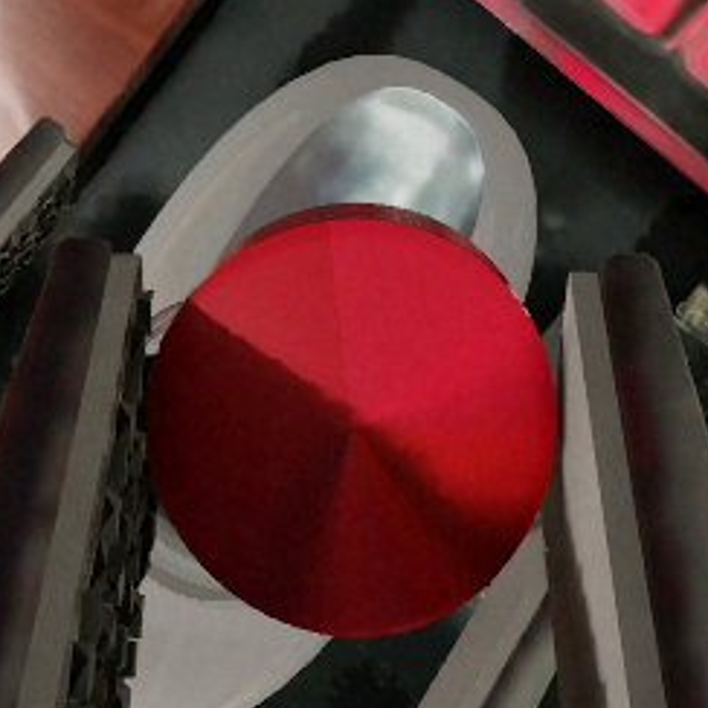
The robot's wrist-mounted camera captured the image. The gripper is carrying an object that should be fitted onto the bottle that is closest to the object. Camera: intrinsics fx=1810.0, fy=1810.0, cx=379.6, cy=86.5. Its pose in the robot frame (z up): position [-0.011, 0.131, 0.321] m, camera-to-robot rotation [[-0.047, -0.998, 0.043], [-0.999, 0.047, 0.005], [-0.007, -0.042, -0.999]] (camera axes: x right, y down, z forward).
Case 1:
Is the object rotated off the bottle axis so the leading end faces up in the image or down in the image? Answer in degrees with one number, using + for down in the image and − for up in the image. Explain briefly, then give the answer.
Leading end at [354, 391]
10 mm back along its center line: [353, 411]
If it were straight, that would be at [351, 408]
The difference has a component of 2.3 px down in the image
At about 13.46 px/mm, that's 2.3 / 13.46 = 0.2 mm
Its back end leans asin(0.2 / 10) = 1° that way, so its leading end points up in the image
Final answer: -1
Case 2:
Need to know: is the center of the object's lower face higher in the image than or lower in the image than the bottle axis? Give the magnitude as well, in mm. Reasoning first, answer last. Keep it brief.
Leading end at [354, 391], bottle at [220, 483]
Gap along the axis ≈ 2.2 mm
Pushed straight on, it lands at [354, 388]
Its miss has a component of 95.1 px up in the image
Scale that way ≈ 12.37 px/mm
Offset = 95.1 / 12.37 = 7.7 mm
Final answer: Higher, 7.7 mm
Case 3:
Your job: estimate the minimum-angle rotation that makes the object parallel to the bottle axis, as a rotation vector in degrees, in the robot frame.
[-1, 1, 0]
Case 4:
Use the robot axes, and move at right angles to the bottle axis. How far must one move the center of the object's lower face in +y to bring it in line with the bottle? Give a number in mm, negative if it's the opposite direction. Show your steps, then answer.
Move right ≈ -11.0 mm, along [-0.05, -1.00, 0.00]
Move down in the image ≈ 7.7 mm, along [-1.00, 0.05, 0.00]
y: -11.0 × -1.0 + 7.7 × 0.05 = 11.4 mm
Final answer: +11.4
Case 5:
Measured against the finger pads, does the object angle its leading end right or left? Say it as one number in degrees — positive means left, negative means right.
-1
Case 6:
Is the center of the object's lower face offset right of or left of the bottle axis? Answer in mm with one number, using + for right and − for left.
+11.0
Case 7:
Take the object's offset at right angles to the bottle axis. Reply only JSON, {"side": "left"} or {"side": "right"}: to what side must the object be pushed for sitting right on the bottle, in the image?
{"side": "left"}
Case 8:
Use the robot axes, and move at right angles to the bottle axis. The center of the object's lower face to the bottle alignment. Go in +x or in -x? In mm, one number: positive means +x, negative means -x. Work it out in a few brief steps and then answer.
Move right ≈ -11.0 mm, along [-0.05, -1.00, 0.00]
Move down in the image ≈ 7.7 mm, along [-1.00, 0.05, 0.00]
x: -11.0 × -0.05 + 7.7 × -1.0 = -7.2 mm
Final answer: -7.2
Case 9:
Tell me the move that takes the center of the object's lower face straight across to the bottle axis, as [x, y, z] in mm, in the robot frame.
[-7.2, 11.3, 0.0]
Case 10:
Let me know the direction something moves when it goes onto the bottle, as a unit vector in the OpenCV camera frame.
[0.01, 0.04, 1.00]
